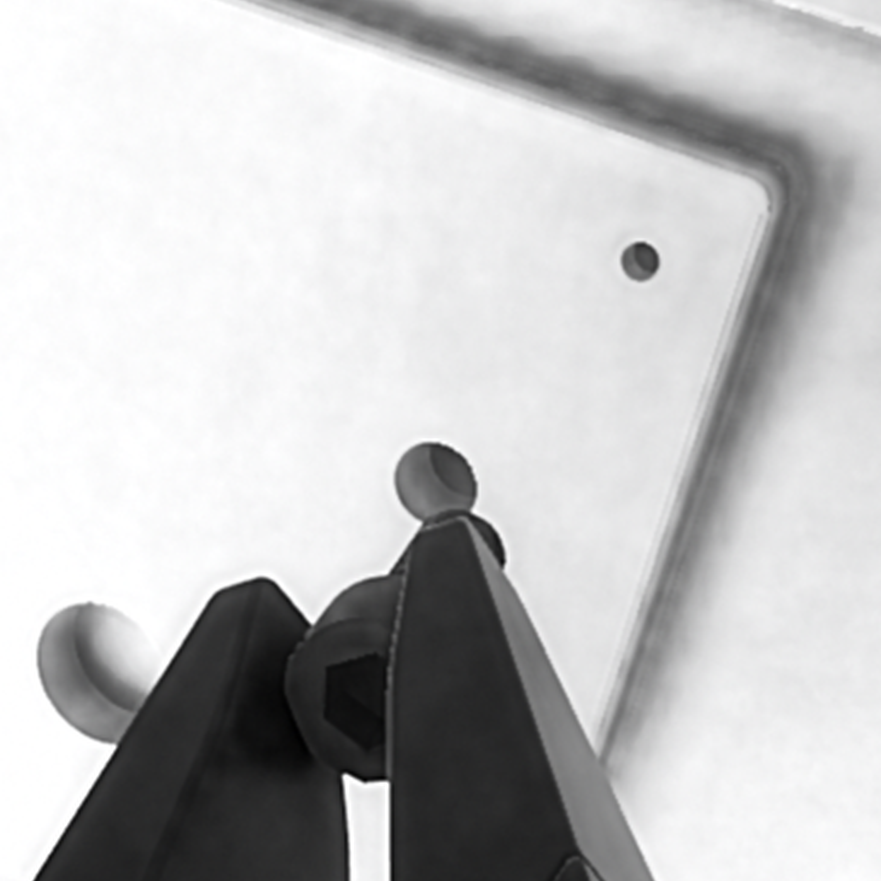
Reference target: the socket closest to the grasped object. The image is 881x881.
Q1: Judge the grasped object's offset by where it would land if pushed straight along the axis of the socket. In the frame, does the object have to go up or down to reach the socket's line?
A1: It has to go down in the frame.
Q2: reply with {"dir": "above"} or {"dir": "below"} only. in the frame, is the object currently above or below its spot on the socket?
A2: {"dir": "above"}
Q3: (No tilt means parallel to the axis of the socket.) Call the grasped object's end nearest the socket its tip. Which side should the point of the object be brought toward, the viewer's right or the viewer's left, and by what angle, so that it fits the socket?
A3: The viewer's right, 10°
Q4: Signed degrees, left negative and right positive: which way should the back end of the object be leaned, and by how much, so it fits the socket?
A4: -10°
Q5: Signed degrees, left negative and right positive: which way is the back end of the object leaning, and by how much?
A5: +10°
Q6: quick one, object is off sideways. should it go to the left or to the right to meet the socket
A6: to the left
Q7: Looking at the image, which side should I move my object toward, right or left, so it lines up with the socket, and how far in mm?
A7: Left, 11.7 mm
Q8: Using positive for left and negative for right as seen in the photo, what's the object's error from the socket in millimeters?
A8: -11.7 mm
